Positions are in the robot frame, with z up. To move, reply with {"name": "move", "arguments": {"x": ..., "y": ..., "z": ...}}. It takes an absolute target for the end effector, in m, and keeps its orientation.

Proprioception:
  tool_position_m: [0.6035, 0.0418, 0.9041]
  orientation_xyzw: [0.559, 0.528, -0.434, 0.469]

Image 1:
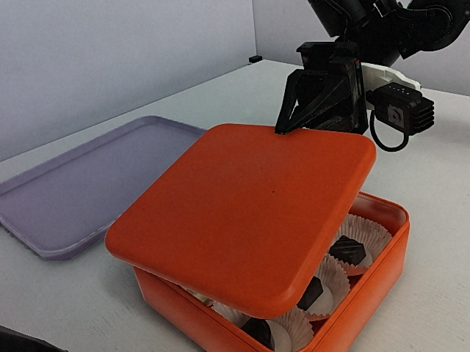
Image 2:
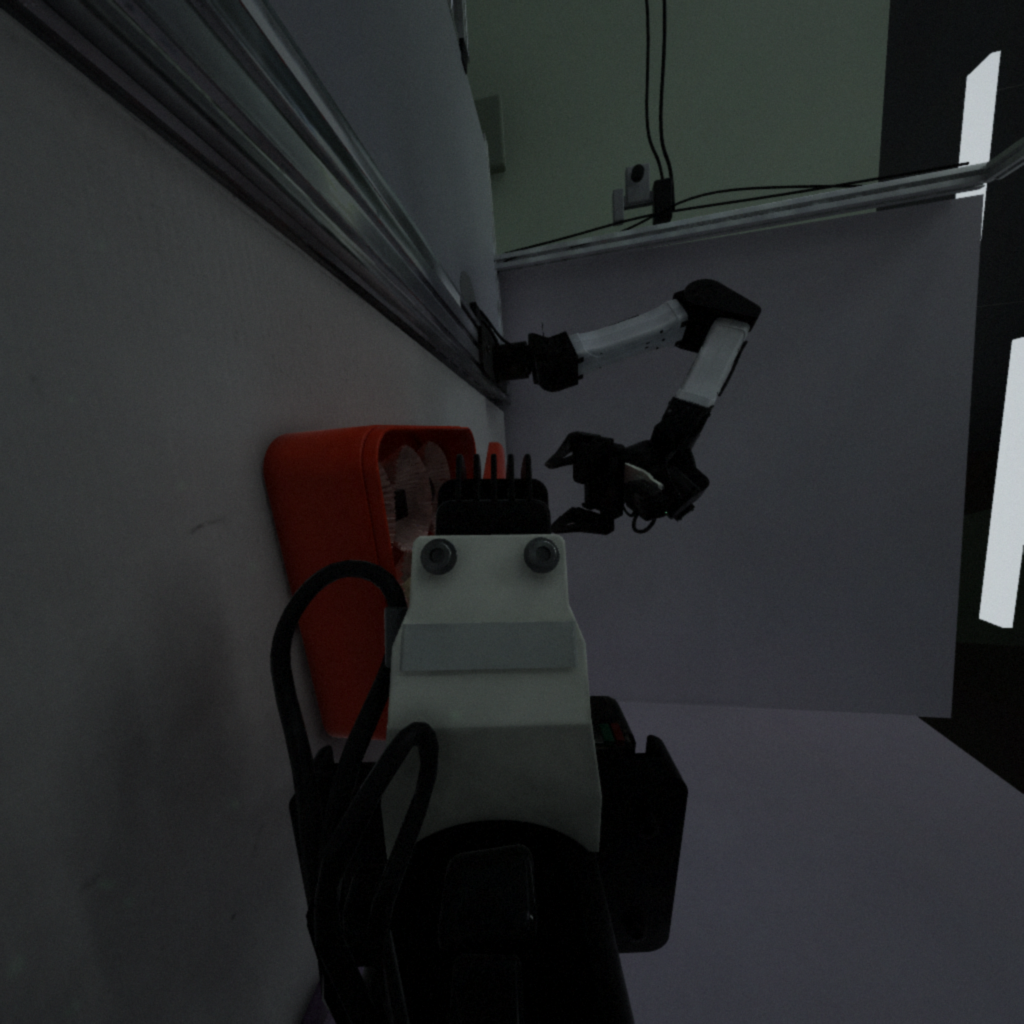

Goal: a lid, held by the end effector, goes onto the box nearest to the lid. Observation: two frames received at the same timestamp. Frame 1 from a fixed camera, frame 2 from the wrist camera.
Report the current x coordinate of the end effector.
0.6035
